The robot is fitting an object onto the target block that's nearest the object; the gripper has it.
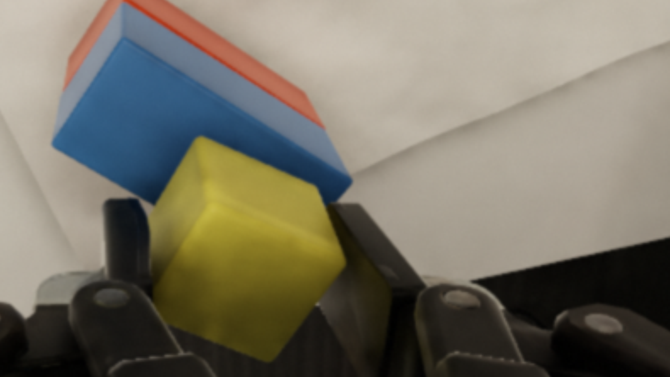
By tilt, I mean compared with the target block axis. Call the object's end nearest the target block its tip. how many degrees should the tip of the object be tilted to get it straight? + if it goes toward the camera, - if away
-3.8°
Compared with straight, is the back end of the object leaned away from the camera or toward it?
Away from the camera
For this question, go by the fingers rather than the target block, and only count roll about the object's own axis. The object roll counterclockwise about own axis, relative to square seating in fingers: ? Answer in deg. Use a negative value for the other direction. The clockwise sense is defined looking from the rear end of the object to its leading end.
-23.8
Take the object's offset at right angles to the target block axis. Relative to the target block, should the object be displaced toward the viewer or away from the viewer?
Toward the viewer
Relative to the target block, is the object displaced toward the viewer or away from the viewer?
Away from the viewer
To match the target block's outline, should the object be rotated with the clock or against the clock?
with
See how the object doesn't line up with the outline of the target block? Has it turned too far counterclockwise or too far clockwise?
counterclockwise
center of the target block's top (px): (203, 164)
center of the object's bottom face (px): (225, 209)
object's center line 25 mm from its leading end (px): (240, 281)
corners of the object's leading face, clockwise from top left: (197, 130), (319, 185), (251, 281), (135, 233)
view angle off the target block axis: 25.7°
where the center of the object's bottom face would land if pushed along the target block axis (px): (224, 204)
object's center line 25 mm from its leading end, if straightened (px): (240, 273)
